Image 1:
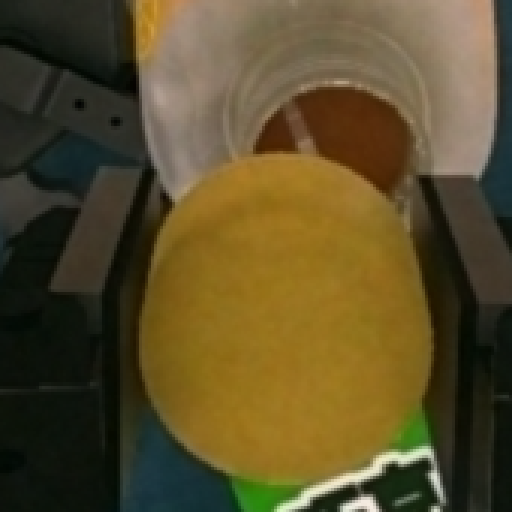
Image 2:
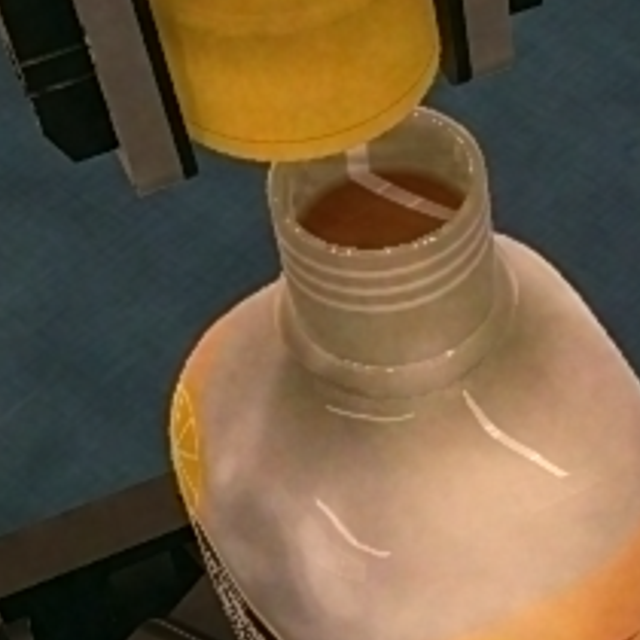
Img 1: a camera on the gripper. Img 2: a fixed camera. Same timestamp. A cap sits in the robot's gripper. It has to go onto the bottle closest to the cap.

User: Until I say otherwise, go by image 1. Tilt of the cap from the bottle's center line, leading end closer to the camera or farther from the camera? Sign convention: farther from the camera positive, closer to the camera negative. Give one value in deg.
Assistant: 2
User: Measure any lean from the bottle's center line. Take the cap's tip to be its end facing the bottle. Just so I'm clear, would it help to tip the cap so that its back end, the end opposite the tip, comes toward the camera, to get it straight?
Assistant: No
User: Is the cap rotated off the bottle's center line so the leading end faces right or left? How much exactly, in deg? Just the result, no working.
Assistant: right, 1°
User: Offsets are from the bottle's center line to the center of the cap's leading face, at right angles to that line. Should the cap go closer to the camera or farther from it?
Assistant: Closer
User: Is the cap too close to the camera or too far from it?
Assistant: Too far
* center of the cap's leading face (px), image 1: (283,279)
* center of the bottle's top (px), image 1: (335,168)
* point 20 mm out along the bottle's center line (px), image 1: (347,228)
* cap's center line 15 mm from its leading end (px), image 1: (284,338)
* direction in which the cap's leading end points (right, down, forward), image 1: [0.04, -0.18, 0.98]
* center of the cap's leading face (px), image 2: (298,62)
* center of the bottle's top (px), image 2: (376,177)
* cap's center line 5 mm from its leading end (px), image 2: (290,27)
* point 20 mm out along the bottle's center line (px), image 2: (357,52)
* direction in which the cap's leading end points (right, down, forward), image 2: [0.03, 0.60, 0.80]
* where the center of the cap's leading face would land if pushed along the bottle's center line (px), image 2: (327,221)
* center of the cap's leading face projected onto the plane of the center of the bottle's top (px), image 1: (277,196)
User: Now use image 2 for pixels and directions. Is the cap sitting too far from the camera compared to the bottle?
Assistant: No
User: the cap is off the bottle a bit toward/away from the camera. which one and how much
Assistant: toward, 5.8 mm
